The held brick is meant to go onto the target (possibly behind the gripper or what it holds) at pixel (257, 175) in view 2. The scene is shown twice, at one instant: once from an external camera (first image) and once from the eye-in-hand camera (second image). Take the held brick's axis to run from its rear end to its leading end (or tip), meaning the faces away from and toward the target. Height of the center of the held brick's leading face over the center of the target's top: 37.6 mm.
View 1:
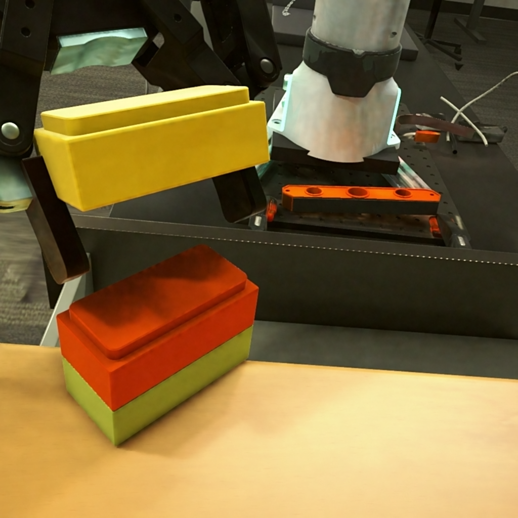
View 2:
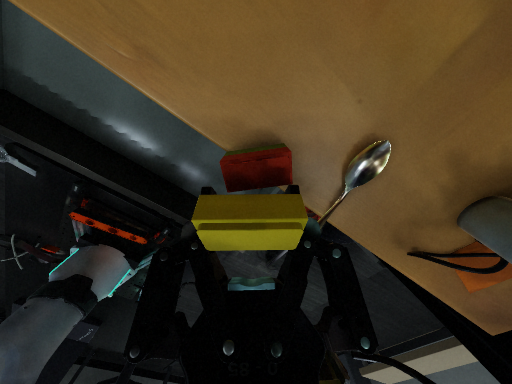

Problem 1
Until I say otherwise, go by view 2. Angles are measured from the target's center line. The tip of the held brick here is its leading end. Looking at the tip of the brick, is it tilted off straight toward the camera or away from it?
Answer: Toward
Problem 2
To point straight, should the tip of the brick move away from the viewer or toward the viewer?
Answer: away
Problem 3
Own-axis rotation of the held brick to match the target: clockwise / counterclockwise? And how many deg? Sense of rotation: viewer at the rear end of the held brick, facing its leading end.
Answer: counterclockwise, 8 degrees
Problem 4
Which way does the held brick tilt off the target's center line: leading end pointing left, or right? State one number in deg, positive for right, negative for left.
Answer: -1
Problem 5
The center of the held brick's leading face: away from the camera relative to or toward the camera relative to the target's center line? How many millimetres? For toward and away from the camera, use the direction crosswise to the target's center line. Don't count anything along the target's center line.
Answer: away, 10.8 mm
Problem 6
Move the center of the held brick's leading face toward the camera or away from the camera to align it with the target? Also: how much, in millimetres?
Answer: toward, 10.8 mm
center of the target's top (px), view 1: (163, 290)
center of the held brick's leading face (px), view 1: (161, 176)
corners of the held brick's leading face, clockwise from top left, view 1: (45, 192), (217, 151), (270, 161), (82, 212)
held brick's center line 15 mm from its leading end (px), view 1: (153, 129)
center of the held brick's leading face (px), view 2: (251, 209)
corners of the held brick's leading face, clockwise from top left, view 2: (199, 194), (301, 193), (292, 221), (210, 221)
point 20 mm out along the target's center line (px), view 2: (257, 184)
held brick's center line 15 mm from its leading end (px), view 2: (250, 228)
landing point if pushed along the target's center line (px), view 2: (252, 186)
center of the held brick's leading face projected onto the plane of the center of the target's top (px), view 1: (160, 268)
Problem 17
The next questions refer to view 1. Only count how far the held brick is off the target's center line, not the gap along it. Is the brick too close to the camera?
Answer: No.
